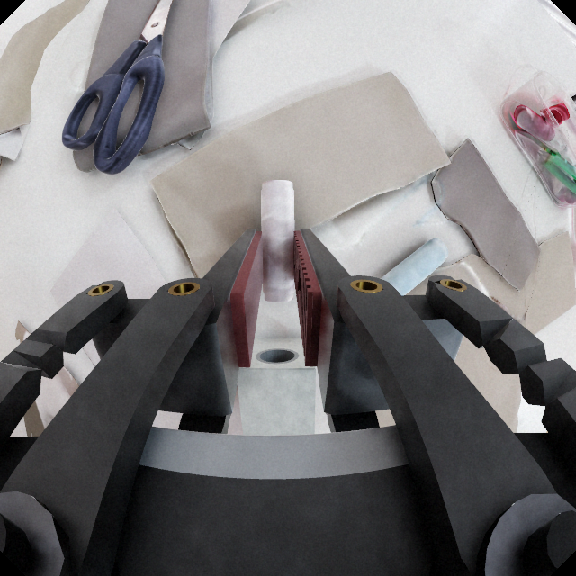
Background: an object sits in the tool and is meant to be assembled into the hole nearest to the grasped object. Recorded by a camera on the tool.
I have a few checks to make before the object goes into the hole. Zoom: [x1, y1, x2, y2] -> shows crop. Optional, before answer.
[120, 150, 380, 410]
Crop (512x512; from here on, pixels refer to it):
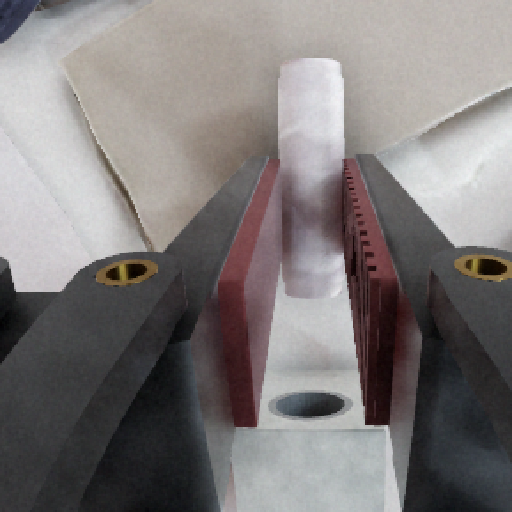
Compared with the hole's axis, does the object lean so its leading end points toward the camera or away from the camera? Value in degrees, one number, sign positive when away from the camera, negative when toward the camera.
4
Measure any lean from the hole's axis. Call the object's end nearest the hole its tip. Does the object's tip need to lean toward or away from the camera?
It needs to lean toward the camera.
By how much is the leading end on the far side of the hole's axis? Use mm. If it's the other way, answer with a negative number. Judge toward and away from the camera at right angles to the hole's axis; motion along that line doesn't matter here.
5.3
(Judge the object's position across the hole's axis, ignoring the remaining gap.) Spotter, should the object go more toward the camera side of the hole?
Yes
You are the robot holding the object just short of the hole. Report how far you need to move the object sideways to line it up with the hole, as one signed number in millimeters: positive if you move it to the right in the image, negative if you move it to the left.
-1.7 mm
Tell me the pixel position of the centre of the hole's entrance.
(310, 404)
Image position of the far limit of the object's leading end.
(313, 286)
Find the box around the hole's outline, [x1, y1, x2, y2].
[275, 392, 344, 417]
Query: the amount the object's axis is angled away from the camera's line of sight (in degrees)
77 degrees
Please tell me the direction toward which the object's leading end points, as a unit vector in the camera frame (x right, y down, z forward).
[0.01, 0.98, 0.19]
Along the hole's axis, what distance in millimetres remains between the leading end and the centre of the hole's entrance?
26.7 mm
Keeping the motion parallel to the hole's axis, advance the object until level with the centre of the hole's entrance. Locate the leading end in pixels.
(316, 396)
